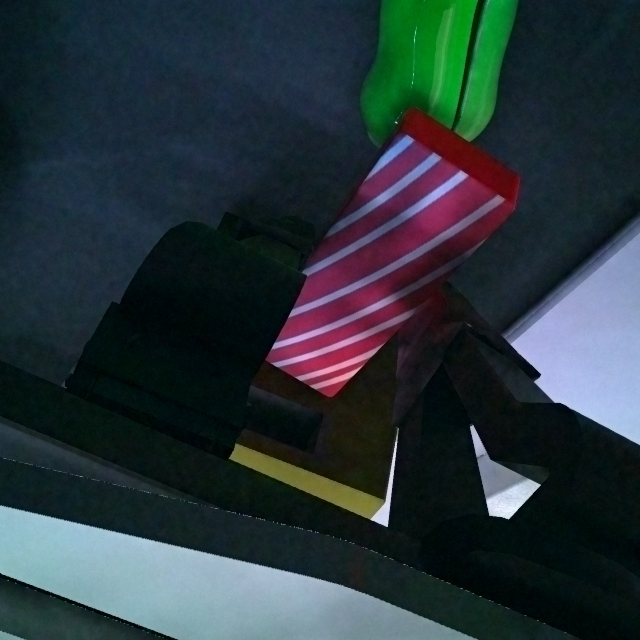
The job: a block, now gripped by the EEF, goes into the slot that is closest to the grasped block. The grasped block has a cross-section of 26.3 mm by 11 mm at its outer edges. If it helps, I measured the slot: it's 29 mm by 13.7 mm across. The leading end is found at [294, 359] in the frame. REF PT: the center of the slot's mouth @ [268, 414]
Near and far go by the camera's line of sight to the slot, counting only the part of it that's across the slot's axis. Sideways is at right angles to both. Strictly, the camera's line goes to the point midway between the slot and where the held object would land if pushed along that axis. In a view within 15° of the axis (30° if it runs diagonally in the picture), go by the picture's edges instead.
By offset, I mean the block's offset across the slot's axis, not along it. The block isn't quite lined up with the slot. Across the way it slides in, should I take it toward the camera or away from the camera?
toward

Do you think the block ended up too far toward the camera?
No
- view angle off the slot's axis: 36 degrees

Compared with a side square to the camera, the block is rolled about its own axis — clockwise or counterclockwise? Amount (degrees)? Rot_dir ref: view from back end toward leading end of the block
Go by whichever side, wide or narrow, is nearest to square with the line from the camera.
counterclockwise, 12 degrees
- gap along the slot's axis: 13 mm
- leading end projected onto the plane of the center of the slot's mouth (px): [279, 387]

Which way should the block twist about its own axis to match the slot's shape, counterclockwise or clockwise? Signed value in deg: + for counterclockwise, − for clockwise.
5

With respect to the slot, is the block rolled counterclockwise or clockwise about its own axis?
clockwise

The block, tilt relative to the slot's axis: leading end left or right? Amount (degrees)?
left, 8 degrees

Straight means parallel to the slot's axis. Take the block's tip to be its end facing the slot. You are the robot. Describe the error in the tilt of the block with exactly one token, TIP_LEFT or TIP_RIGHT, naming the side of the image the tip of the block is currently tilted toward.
TIP_LEFT

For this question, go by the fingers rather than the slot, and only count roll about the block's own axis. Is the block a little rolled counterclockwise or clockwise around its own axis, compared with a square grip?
clockwise

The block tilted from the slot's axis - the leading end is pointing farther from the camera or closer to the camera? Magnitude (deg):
farther, 1 degree
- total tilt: 8 degrees
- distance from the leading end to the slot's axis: 10 mm
